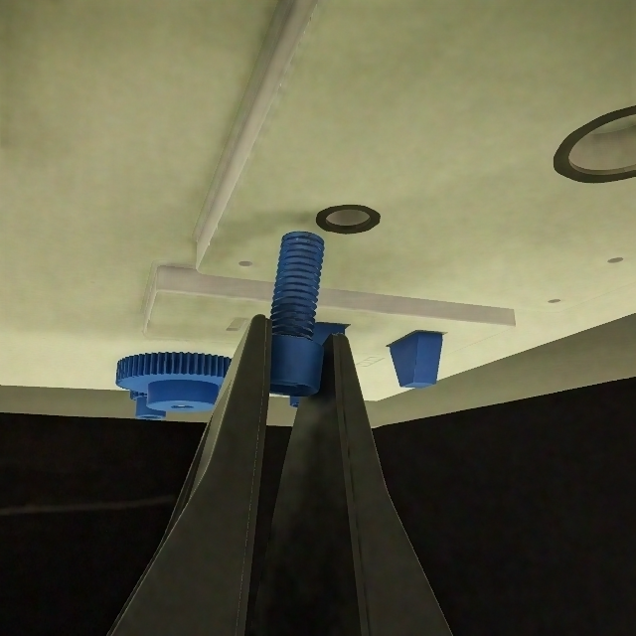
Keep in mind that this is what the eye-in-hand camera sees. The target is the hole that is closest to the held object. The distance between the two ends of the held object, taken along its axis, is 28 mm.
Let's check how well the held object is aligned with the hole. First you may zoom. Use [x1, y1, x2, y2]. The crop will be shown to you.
[160, 120, 440, 400]
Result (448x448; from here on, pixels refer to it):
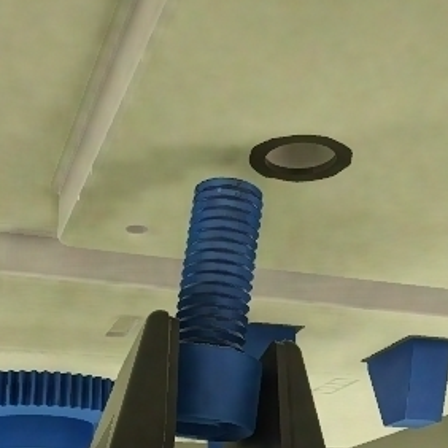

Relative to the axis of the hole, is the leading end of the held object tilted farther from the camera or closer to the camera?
farther

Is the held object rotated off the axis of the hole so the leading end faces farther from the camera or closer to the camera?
farther

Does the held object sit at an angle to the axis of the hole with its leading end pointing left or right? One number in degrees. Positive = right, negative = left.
+7

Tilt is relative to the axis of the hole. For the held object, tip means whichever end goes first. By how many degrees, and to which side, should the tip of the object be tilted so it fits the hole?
7° to the left

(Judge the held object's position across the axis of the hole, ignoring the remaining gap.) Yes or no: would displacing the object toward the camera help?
No

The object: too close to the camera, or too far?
Too close

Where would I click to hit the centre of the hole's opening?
x=300, y=159

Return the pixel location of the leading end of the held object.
x=229, y=193

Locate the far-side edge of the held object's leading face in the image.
x=231, y=208

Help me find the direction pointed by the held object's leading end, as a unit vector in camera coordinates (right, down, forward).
[0.11, -0.94, 0.31]

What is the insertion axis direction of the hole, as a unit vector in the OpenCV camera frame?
[-0.02, -0.96, 0.29]

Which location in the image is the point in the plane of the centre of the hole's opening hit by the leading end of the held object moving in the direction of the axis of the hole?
x=229, y=146
